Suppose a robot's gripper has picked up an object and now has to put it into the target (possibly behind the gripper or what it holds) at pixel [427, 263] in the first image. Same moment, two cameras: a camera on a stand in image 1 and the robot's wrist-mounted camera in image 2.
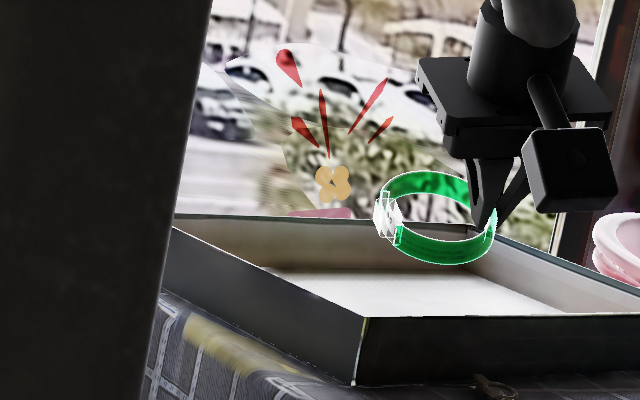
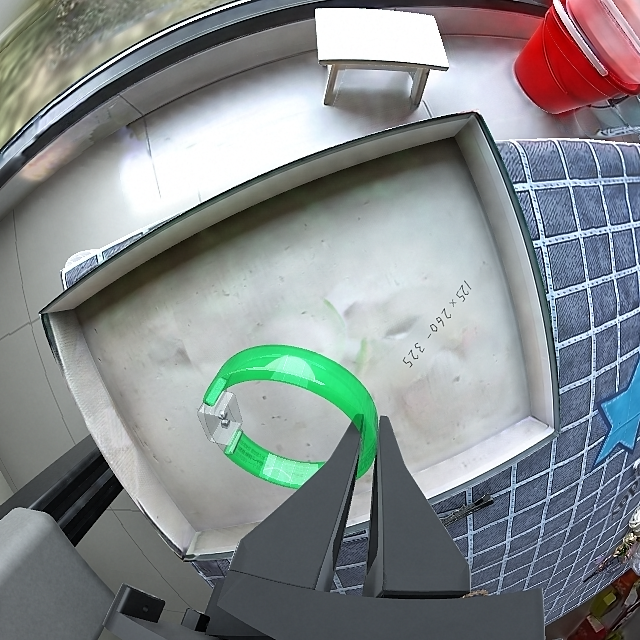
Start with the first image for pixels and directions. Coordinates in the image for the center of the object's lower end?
(434, 226)
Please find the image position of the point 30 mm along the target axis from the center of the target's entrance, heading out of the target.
(437, 216)
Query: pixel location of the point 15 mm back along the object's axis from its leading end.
(438, 206)
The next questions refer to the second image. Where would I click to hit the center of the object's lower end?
(293, 417)
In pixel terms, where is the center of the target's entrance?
(300, 392)
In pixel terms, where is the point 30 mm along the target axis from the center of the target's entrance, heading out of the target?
(295, 419)
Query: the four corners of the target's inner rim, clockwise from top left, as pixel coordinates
(39, 313), (476, 112), (561, 432), (183, 560)
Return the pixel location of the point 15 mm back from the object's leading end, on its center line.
(284, 444)
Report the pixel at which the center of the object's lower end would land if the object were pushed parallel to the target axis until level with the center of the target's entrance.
(297, 395)
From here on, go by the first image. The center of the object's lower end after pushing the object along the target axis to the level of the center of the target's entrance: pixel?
(426, 264)
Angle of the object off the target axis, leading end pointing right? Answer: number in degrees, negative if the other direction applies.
0
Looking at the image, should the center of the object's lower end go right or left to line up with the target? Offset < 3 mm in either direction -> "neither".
neither
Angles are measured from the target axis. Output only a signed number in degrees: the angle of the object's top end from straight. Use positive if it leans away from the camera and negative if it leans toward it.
-25
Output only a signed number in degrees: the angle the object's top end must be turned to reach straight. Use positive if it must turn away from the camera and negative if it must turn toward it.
25
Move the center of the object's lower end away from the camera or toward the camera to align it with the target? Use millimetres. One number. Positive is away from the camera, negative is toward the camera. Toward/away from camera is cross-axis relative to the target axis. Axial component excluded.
+2.4
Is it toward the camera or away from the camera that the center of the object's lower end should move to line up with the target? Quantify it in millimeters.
away, 2.4 mm
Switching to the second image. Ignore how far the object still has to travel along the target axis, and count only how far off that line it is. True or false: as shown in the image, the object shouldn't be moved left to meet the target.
True
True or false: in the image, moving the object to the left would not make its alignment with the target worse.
False
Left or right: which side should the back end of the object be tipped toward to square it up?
Right
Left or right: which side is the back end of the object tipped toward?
Left
